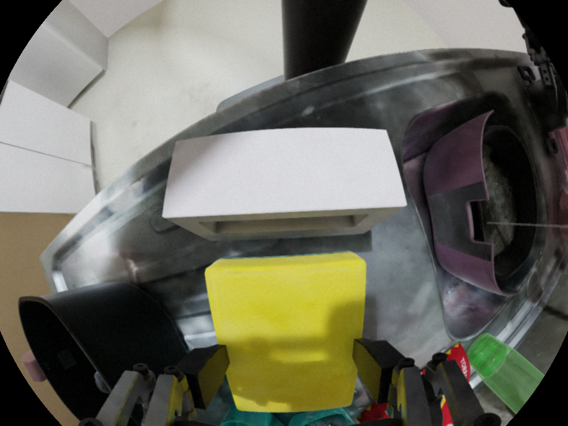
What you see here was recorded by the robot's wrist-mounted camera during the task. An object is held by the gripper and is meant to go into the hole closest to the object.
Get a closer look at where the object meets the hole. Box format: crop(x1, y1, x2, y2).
crop(180, 126, 480, 426)
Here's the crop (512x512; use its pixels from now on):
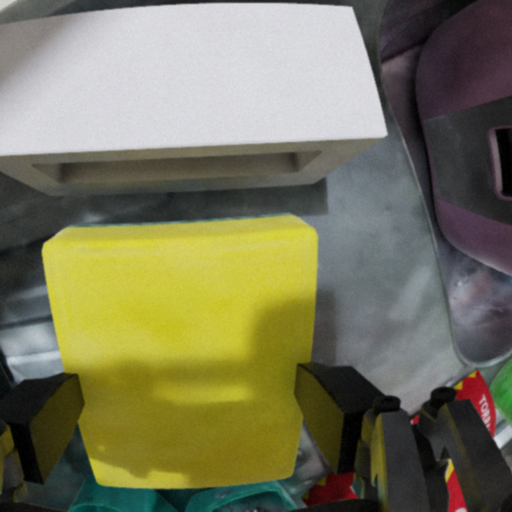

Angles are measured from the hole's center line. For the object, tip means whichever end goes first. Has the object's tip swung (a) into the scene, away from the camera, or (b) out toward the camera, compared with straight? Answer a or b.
b

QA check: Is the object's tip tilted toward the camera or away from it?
The tip is tilted 18.7° toward the camera.

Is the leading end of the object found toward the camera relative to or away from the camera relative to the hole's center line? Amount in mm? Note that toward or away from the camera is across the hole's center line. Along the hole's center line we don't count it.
Away, 0.5 mm

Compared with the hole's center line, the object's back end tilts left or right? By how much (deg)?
Right, 1.3°

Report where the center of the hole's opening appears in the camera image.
x=176, y=169

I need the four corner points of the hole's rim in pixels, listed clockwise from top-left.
x=28, y=164, x=324, y=150, x=297, y=172, x=60, y=183

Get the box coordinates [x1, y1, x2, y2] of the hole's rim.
[28, 150, 324, 183]

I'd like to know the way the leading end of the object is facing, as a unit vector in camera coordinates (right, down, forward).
[-0.06, -1.00, -0.03]

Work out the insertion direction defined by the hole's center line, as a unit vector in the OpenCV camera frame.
[-0.04, -0.96, 0.29]

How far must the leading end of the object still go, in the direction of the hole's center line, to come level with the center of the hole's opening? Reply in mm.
18.7 mm

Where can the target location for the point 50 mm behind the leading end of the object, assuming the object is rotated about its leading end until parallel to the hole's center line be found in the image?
x=184, y=382

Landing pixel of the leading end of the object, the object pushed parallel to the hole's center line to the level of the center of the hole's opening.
x=175, y=170
